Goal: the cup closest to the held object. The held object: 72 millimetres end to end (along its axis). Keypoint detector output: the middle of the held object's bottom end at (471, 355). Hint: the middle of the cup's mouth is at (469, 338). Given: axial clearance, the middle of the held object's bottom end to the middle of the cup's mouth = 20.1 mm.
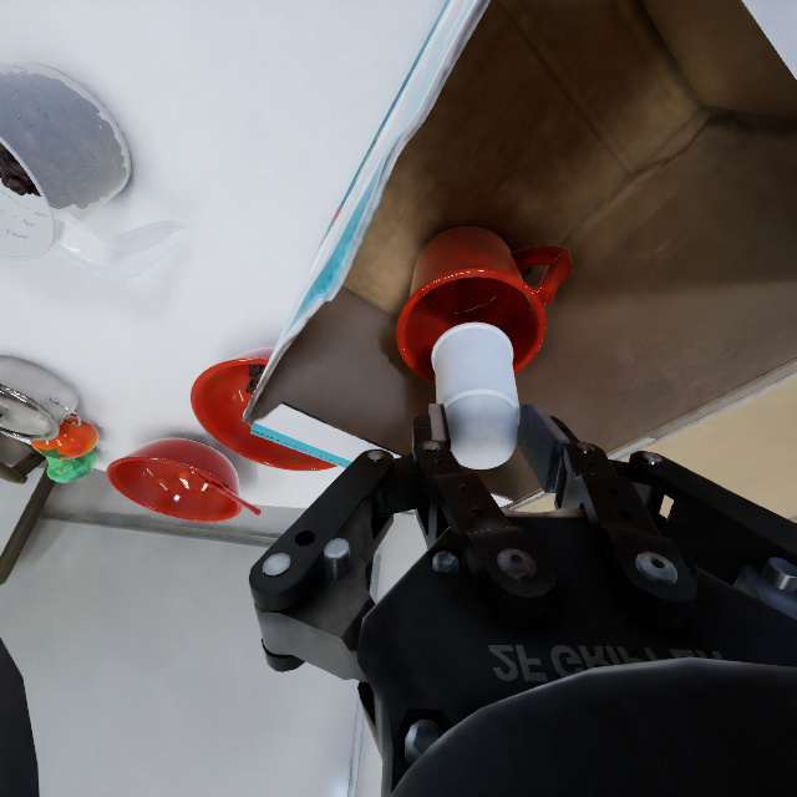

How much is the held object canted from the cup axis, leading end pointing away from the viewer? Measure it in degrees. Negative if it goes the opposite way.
5

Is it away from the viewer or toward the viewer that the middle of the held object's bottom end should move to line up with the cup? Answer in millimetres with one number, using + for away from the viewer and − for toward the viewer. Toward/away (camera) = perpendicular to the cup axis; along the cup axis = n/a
3
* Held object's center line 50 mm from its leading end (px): (477, 417)
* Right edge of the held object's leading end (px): (512, 350)
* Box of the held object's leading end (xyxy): [431, 320, 512, 386]
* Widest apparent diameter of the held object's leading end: 81 px
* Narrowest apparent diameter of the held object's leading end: 65 px
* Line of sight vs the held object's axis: 36 degrees
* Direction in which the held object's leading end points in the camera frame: [0.08, -0.67, 0.74]
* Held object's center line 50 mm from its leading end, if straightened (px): (478, 423)
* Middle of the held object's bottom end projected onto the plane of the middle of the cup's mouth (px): (469, 334)
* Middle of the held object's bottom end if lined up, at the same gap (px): (471, 360)
